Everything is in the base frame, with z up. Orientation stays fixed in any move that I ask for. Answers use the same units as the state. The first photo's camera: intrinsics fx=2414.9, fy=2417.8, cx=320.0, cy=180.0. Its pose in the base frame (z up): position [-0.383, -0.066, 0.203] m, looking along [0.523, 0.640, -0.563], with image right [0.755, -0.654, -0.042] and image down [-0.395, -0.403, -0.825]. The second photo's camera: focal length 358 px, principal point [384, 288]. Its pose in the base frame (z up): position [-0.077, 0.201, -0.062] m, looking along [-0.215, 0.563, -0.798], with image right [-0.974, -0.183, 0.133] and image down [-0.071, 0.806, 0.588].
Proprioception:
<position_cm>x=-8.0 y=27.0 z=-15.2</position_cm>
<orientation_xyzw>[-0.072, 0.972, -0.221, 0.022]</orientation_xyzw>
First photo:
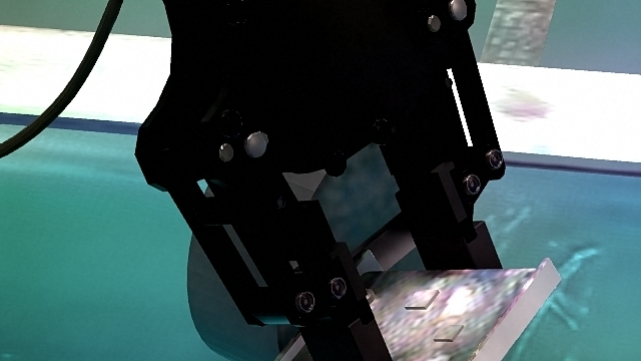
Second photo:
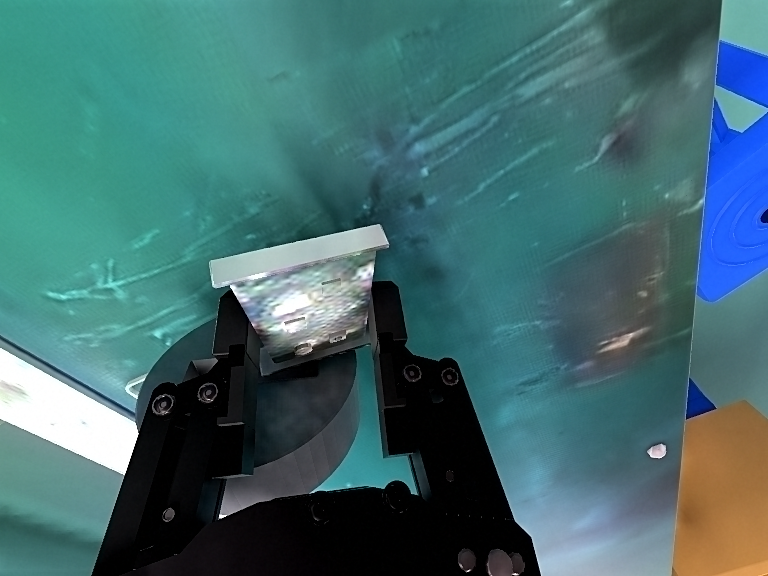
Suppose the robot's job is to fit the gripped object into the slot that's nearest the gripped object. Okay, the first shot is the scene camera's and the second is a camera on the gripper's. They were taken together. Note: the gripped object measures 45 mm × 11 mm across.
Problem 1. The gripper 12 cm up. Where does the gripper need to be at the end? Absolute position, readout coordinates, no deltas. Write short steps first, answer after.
Now at x=-8.0 y=27.0 z=-15.2
Move by x=0.0 y=0.0 z=12.0
x: -8.0 + 0.0 = -8.0
y: 27.0 + 0.0 = 27.0
z: -15.2 + 12.0 = -3.2
Final answer: x=-8.0 y=27.0 z=-3.2
